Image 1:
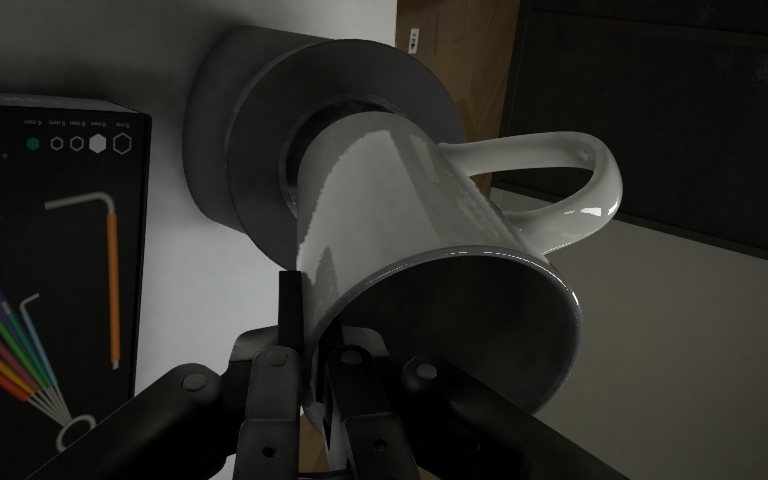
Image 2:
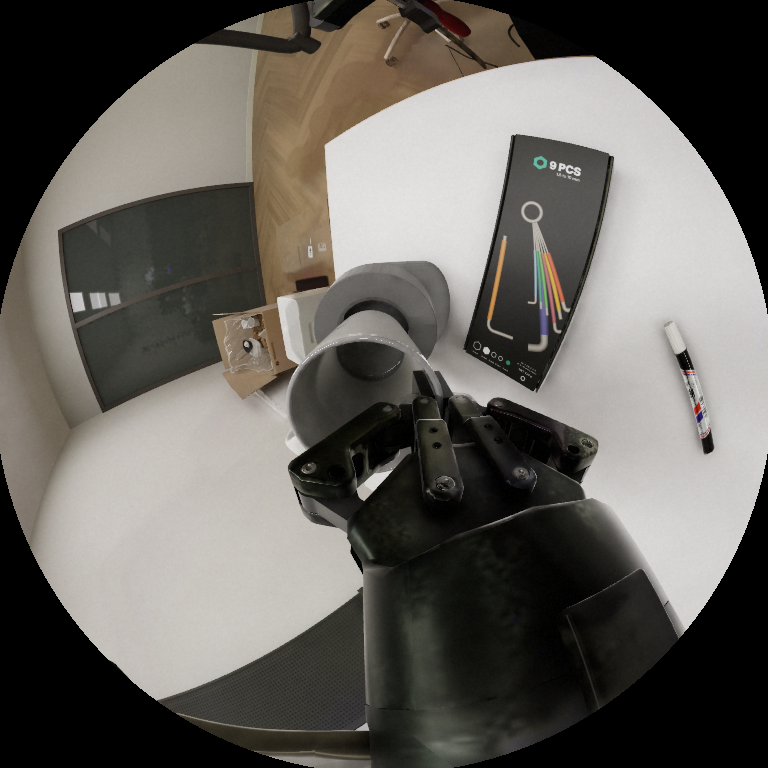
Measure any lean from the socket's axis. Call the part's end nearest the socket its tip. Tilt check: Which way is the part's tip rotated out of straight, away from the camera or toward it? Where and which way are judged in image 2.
The tip is rotated 14.0° away from the camera.

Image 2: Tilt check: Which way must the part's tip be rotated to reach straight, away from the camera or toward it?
The tip must be rotated 14.0° toward the camera.

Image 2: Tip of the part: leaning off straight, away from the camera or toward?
Away

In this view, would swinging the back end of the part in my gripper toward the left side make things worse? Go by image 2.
No
